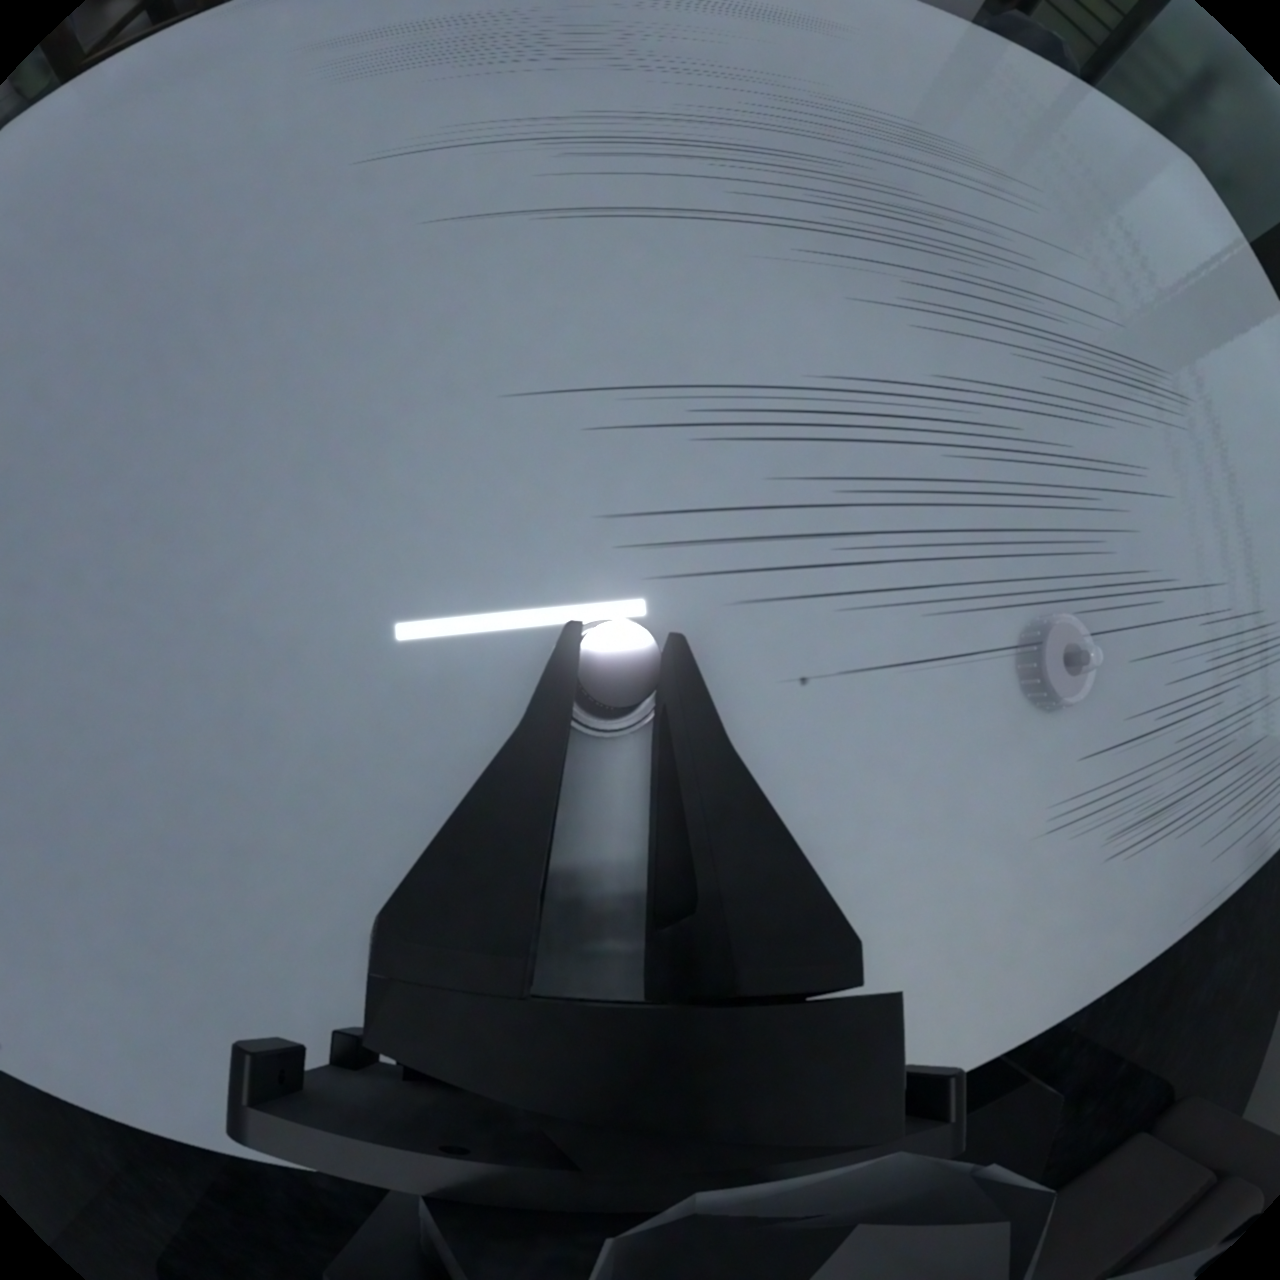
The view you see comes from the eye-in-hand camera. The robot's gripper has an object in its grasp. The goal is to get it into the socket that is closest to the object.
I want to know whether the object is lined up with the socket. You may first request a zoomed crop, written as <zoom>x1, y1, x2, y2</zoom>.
<zoom>490, 530, 710, 750</zoom>
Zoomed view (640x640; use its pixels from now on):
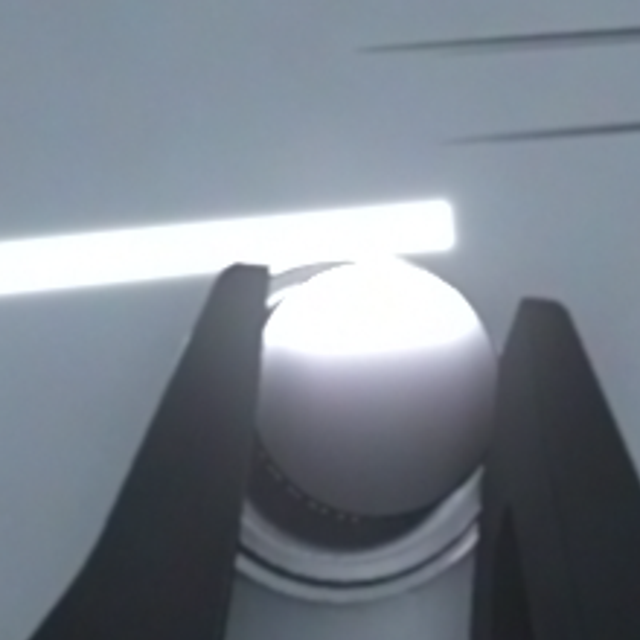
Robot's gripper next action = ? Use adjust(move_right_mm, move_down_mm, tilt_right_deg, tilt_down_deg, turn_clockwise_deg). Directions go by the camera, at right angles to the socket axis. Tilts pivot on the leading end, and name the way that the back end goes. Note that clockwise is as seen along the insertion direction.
adjust(-1.8, 2.0, 0, 1, 0)
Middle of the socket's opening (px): (347, 420)
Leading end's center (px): (372, 393)
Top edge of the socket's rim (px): (347, 280)
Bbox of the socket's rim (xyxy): [206, 283, 484, 560]
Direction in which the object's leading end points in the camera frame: [-0.13, 0.12, 0.98]
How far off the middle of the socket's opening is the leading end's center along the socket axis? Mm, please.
Unclear from nearly end-on: probably 0 to 7 mm. A side view would help.
